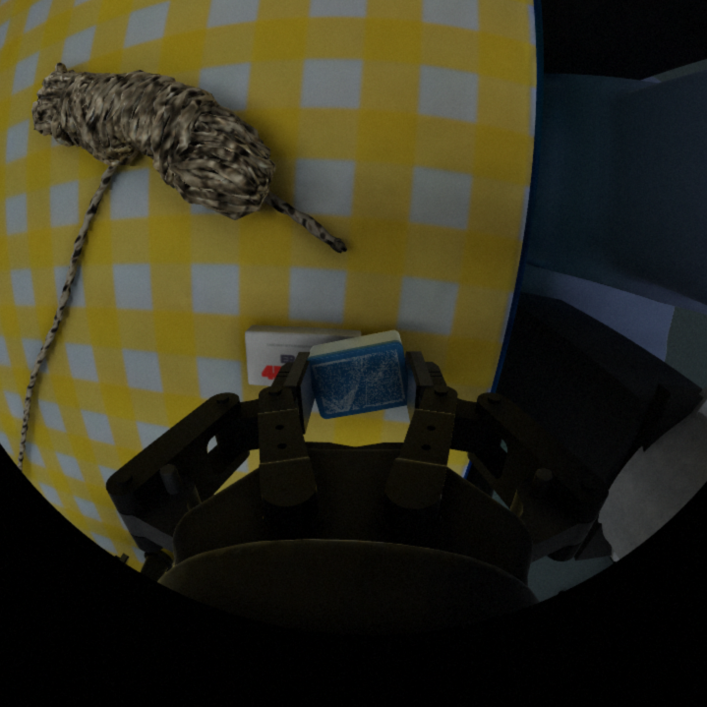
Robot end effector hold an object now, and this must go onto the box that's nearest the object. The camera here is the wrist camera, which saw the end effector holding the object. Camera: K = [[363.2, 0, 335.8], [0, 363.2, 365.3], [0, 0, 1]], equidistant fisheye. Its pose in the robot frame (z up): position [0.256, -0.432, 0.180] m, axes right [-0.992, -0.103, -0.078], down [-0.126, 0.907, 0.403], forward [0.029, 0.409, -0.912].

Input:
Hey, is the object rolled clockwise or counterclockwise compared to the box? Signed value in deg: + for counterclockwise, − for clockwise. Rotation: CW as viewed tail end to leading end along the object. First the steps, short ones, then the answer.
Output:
Across its leading end, its midline runs from (318, 373) to (402, 357)
Matched to the box, that would run from (317, 363) to (403, 368)
So it's rolled about 15° counterclockwise
=> 15
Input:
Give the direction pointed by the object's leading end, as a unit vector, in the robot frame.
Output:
[0.00, -0.01, -1.00]
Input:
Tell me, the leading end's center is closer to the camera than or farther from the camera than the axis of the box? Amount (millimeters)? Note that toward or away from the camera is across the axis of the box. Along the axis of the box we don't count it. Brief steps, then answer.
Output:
Leading end at (360, 365), box at (301, 362)
Gap along the axis ≈ 6.1 mm
Pushed straight on, it lands at (360, 360)
Its miss has a component of 15.4 px closer to the camera
Scale that way ≈ 1.82 px/mm
Offset = 15.4 / 1.82 = 8.5 mm
=> 8.5 mm closer
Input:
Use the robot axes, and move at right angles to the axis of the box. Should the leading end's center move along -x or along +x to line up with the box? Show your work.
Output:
Move right ≈ -28.8 mm, along [-0.99, 0.12, 0.00]
Move farther from the camera ≈ 8.5 mm, along [0.12, 0.99, 0.00]
x: -28.8 × -0.99 + 8.5 × 0.12 = 29.5 mm
=> +x
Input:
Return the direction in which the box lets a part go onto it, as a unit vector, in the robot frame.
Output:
[0.00, 0.00, -1.00]
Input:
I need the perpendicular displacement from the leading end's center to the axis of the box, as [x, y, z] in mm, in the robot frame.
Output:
[29.6, 5.1, 0.0]
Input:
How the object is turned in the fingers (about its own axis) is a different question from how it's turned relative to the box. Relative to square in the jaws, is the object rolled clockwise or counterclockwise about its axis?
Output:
Counterclockwise
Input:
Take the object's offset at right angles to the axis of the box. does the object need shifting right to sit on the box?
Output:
no
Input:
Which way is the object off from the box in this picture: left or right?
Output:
right
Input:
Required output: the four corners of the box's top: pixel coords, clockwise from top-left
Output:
(243, 331), (361, 337), (357, 393), (247, 385)
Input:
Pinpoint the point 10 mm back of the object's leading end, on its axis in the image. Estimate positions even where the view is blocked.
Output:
(359, 374)
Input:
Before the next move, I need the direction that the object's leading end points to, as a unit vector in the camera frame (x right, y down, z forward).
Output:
[0.07, -0.41, 0.91]
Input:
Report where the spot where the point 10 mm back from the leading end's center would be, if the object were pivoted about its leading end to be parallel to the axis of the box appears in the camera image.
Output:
(359, 374)
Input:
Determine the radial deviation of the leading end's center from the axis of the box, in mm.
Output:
30.0
